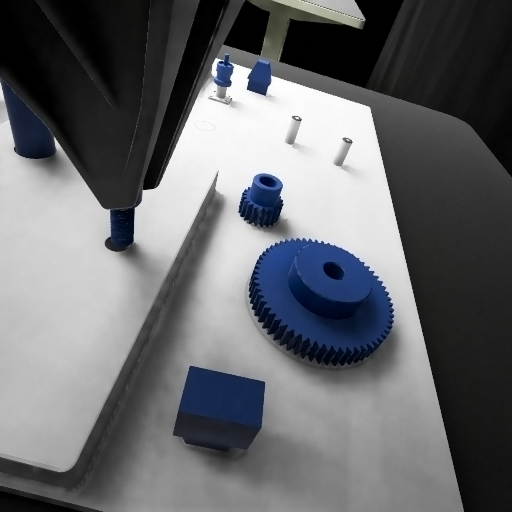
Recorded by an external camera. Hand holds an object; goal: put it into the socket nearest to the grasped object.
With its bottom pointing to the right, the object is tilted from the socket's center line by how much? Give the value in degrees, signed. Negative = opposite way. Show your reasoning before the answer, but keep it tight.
Bottom at (122, 239)
10 mm back along its center line: (122, 220)
If it were straight, that would be at (122, 219)
The difference has a component of 0.4 px to the right
At about 2.96 px/mm, that's 0.4 / 2.96 = 0.1 mm
Its rear end leans asin(0.1 / 10) = 1° that way, so its bottom points to the left
Answer: -1
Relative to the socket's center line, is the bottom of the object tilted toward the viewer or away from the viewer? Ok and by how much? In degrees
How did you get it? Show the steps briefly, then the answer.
Bottom at (122, 239)
10 mm back along its center line: (122, 220)
If it were straight, that would be at (122, 219)
The difference has a component of 0.6 px toward the viewer
At about 1.79 px/mm, that's 0.6 / 1.79 = 0.3 mm
Its rear end leans asin(0.3 / 10) = 2° that way, so its bottom points away from the viewer
Answer: Away, 2°
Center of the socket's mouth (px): (117, 243)
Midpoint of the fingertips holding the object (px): (134, 196)
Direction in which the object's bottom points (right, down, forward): [-0.26, 0.68, 0.69]
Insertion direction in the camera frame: [-0.24, 0.70, 0.67]
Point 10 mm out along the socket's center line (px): (117, 222)
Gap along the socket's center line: 1.9 mm
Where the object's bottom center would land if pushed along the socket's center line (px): (122, 243)
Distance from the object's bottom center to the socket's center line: 1.7 mm
